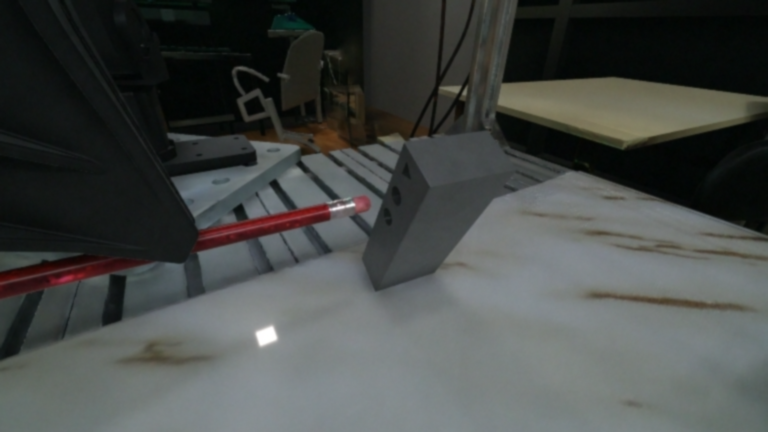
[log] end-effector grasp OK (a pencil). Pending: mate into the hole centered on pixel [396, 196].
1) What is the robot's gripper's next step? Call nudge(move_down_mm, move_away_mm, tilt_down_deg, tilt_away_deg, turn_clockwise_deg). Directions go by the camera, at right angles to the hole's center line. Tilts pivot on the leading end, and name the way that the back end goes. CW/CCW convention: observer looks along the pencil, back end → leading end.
nudge(-0.3, -7.4, -1, 7, 0)
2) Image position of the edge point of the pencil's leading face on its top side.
[365, 194]
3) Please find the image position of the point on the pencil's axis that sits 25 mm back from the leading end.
[313, 214]
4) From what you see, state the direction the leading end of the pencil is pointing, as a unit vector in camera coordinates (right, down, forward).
[0.84, -0.21, 0.50]
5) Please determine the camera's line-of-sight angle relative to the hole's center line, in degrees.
64
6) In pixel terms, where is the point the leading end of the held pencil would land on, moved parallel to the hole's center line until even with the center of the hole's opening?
[389, 198]
